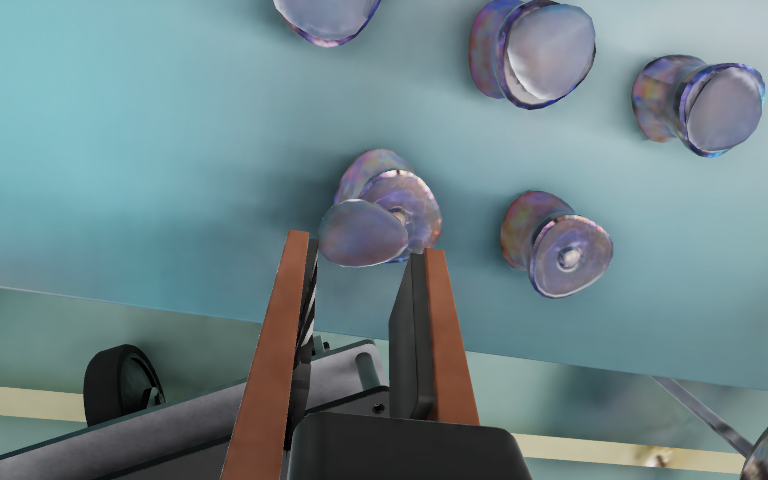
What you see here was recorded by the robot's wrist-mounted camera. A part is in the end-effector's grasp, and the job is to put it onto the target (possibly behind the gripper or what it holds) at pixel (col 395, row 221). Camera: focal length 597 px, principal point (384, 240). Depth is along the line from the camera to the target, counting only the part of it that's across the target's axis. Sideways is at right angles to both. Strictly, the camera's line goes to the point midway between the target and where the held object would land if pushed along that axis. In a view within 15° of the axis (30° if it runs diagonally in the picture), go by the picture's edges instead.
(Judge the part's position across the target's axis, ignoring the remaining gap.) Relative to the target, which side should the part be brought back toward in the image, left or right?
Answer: Right
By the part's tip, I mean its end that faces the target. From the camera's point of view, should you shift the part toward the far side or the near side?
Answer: The far side
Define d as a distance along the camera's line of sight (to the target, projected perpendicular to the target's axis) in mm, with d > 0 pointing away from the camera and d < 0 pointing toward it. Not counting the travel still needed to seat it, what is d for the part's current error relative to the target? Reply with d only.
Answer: -4
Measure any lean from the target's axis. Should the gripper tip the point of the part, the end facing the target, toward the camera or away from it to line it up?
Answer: Away from it
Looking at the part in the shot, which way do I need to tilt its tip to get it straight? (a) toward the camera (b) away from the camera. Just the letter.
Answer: b
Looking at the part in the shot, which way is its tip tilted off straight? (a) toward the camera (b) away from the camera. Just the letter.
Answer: a
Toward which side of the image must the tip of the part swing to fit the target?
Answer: Left
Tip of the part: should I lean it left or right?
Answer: Left.
